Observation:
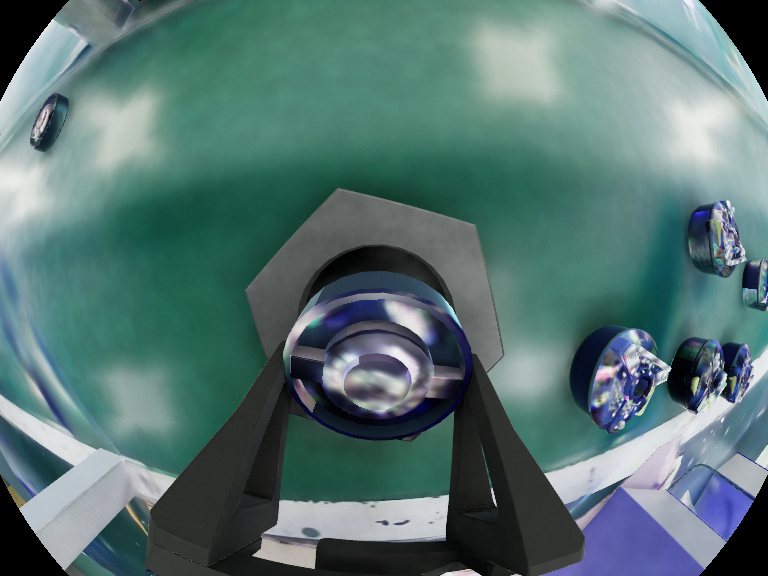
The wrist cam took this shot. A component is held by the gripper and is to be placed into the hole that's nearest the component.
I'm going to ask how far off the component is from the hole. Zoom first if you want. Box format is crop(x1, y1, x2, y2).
crop(230, 160, 510, 440)
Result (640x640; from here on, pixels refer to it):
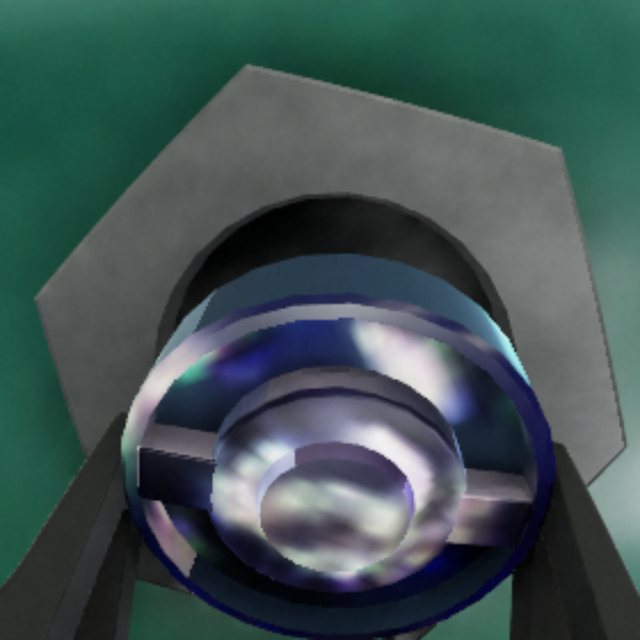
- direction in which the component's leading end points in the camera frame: [0.00, -0.36, 0.93]
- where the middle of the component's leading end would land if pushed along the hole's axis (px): (339, 418)
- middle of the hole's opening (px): (334, 380)
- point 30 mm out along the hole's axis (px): (332, 426)
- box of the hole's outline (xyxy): [153, 193, 516, 547]
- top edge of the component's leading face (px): (337, 249)
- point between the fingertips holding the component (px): (339, 444)
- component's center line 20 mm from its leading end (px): (336, 508)
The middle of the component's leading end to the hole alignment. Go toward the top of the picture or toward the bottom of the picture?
up
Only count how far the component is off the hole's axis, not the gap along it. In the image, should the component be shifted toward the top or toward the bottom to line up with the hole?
Toward the top
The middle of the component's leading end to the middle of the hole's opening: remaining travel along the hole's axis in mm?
Unclear from nearly end-on: probably 0 to 13 mm. A look from the side would settle it.
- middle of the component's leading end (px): (339, 434)
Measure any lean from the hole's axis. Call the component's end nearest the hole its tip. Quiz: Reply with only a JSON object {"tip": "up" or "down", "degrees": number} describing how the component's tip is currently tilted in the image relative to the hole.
{"tip": "up", "degrees": 16}
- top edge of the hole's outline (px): (334, 192)
